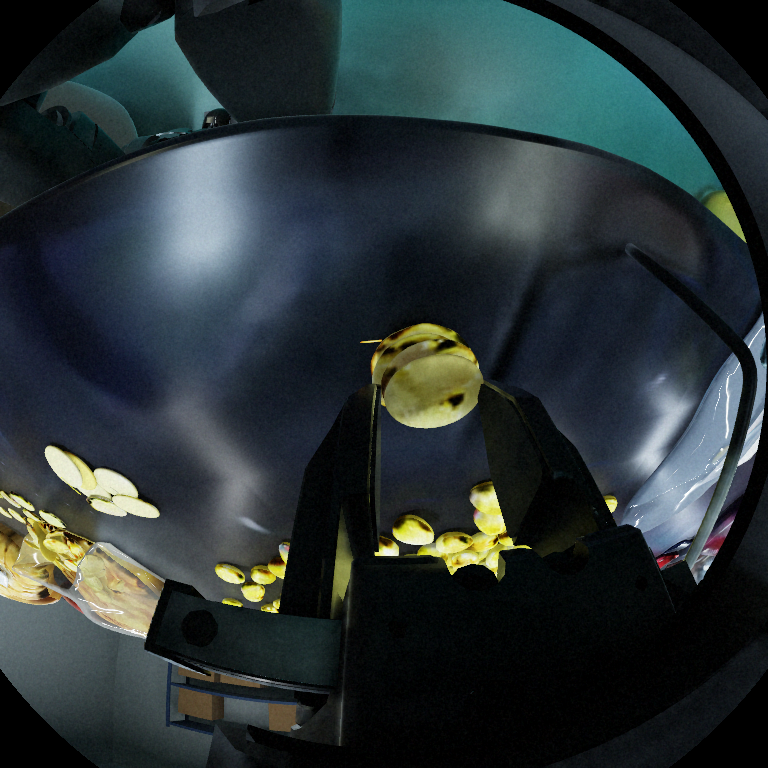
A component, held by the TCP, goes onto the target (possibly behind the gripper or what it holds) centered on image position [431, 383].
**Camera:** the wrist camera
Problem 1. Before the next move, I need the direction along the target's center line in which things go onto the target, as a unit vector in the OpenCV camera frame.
[-0.10, -0.64, 0.76]

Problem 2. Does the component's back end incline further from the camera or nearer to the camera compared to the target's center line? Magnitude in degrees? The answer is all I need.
4 degrees further

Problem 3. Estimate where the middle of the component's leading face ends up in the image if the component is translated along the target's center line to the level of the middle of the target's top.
[431, 384]

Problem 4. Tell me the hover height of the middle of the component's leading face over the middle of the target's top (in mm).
2.8

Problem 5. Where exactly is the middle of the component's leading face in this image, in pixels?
[433, 390]

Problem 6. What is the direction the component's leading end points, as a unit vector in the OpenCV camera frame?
[-0.10, -0.70, 0.71]
